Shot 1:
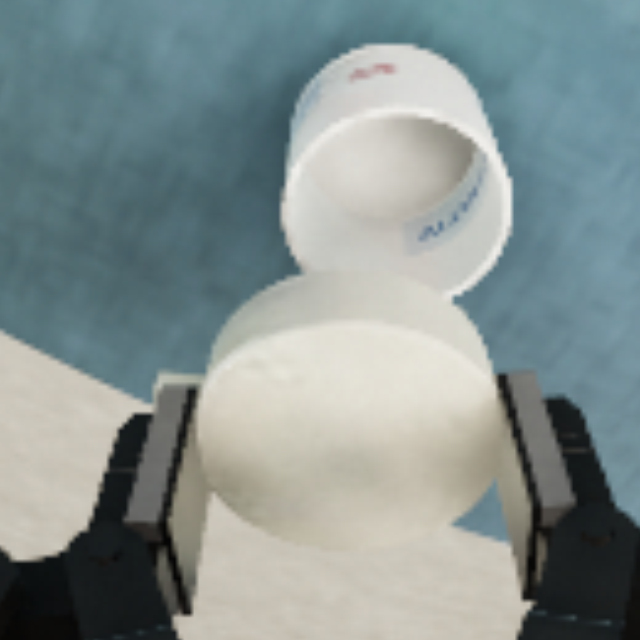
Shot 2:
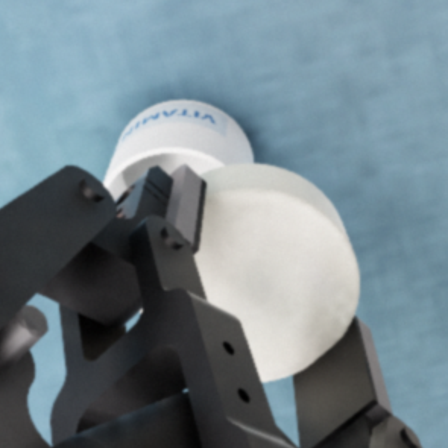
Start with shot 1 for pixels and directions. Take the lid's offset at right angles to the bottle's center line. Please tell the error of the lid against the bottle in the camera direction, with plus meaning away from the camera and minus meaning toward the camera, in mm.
+20 mm
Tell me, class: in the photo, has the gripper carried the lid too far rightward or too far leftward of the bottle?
It has carried it too far leftward.
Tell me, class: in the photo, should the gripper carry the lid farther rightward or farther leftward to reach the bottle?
It should carry it farther rightward.
